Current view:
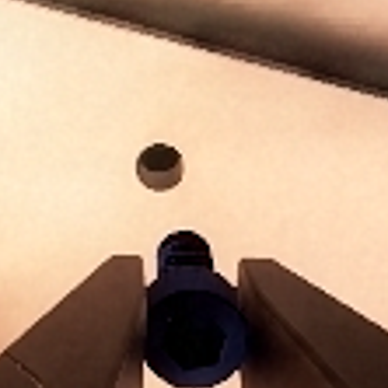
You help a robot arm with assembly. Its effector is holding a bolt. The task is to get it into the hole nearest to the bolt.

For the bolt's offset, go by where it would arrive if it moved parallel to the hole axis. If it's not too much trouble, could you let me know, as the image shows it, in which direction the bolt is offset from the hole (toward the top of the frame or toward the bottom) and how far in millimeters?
Toward the bottom of the frame, 5 mm
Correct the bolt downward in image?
No
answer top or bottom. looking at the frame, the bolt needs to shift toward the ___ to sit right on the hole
top
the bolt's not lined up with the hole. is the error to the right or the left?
to the right
